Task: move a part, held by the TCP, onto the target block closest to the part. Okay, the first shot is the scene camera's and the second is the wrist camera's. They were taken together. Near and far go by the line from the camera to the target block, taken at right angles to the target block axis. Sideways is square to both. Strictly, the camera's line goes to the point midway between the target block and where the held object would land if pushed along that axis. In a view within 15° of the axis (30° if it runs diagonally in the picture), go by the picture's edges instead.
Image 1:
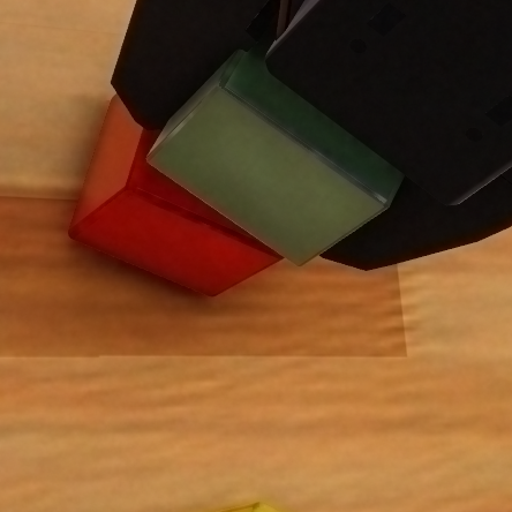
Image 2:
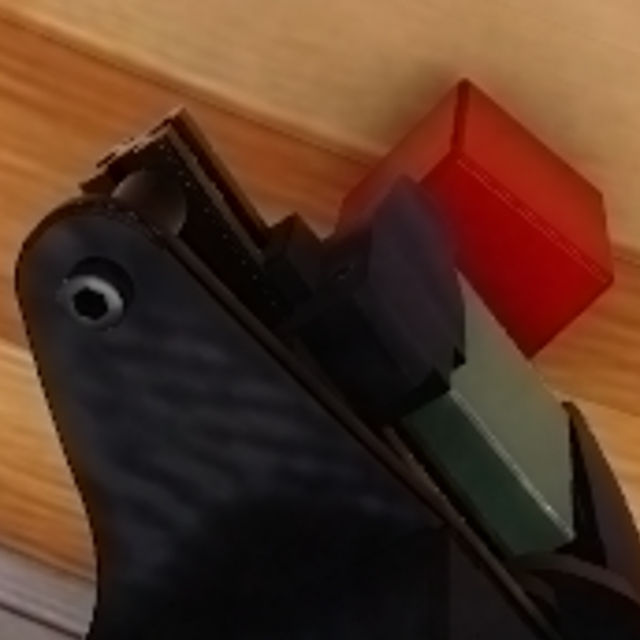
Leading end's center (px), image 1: (262, 144)
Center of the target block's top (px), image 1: (231, 147)
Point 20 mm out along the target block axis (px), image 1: (285, 108)
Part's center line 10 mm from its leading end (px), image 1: (290, 120)
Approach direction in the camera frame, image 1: [-0.45, 0.28, 0.85]
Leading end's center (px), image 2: (411, 388)
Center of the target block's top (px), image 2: (465, 288)
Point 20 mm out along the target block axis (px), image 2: (460, 365)
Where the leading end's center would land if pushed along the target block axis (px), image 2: (421, 312)
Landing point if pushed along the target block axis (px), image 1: (210, 180)

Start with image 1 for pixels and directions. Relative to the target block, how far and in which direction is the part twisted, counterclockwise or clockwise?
It's twisted 13.6° clockwise.

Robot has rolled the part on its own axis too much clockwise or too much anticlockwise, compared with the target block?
clockwise

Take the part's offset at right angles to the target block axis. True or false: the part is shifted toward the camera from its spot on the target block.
True

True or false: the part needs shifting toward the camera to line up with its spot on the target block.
False

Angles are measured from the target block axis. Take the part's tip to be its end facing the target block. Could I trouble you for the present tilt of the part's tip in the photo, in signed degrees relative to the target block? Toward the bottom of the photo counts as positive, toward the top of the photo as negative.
+3.5°

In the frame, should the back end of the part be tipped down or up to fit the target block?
down

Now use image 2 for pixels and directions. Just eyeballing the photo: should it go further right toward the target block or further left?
It should go further right.

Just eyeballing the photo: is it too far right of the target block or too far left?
It's too far left.
